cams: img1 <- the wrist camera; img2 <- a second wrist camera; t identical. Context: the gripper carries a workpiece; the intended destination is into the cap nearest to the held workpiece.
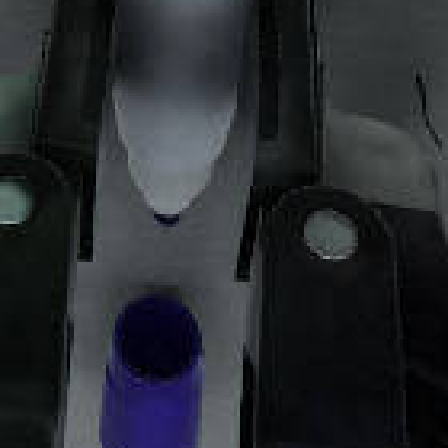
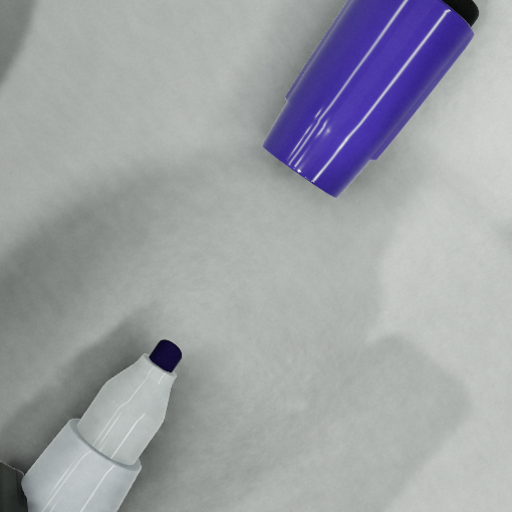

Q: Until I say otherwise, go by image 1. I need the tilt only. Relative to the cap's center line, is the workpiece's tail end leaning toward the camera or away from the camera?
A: Toward
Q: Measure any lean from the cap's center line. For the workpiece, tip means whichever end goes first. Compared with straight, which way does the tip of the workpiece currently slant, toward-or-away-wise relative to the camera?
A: Away from the camera
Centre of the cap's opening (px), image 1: (157, 337)
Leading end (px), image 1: (169, 218)
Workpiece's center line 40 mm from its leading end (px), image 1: (181, 46)
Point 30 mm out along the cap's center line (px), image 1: (166, 231)
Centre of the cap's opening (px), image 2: (298, 172)
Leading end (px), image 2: (174, 342)
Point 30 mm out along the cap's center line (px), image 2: (187, 327)
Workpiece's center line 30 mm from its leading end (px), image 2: (78, 481)
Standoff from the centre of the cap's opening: 33.3 mm
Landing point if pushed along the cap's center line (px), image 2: (297, 171)
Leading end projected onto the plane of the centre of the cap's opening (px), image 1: (158, 337)
